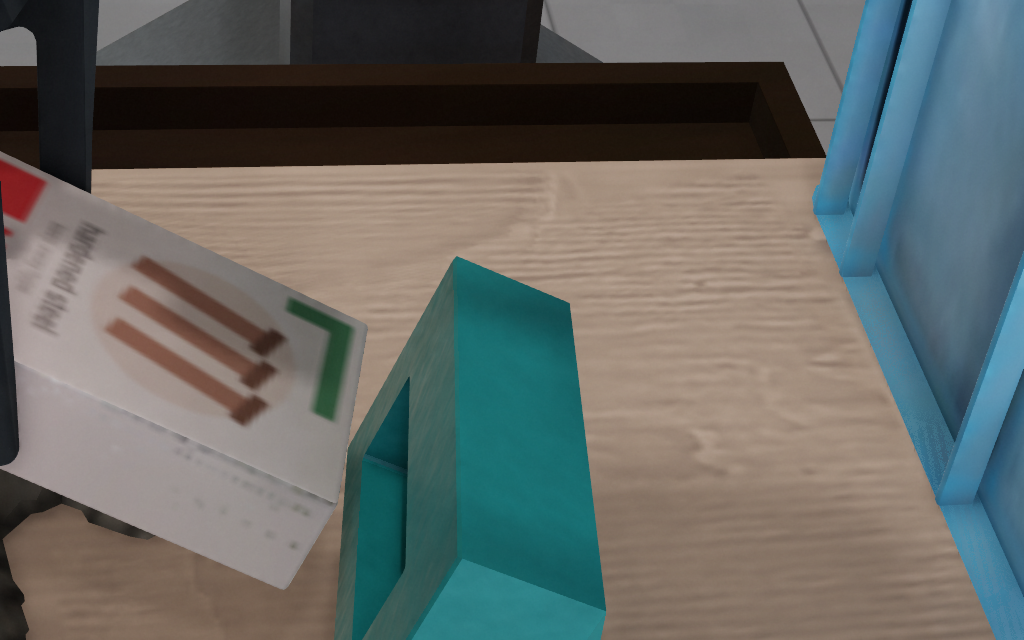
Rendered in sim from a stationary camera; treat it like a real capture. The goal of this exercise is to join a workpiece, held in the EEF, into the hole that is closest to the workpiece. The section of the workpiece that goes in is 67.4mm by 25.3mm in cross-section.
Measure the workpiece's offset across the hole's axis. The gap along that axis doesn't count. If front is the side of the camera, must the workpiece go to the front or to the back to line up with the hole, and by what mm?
To the back, 4.7 mm.

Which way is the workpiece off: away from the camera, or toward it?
toward

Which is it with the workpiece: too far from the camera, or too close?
Too close to the camera, 4.7 mm.

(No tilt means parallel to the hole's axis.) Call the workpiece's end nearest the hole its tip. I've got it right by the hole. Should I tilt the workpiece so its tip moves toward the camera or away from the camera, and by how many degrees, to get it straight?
Tip away from the camera, 2°

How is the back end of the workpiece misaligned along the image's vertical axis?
Tilted up

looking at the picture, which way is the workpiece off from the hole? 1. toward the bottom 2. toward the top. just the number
2

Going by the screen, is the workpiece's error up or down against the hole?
The error is up on the screen.

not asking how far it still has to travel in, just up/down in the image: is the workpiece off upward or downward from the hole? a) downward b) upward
b
